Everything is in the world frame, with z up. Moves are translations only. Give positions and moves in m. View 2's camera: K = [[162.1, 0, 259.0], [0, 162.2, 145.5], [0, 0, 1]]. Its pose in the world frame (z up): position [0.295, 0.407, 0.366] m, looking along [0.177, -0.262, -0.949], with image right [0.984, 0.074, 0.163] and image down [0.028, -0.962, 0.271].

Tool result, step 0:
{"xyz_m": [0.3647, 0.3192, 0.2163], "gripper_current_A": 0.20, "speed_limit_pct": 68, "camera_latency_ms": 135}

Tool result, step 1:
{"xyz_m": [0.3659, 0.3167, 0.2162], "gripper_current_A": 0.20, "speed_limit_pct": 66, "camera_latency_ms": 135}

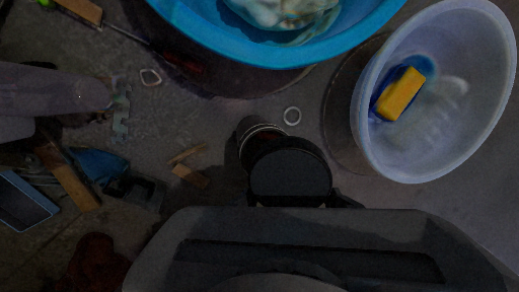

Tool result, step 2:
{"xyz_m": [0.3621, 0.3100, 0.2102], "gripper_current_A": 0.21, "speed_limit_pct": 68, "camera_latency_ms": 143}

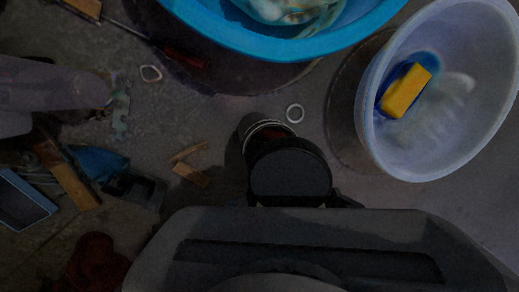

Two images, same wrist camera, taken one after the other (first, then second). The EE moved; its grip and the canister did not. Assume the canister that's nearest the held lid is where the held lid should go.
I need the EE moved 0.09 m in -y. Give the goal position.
[0.3621, 0.2200, 0.2102]
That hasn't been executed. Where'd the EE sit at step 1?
[0.3659, 0.3167, 0.2162]
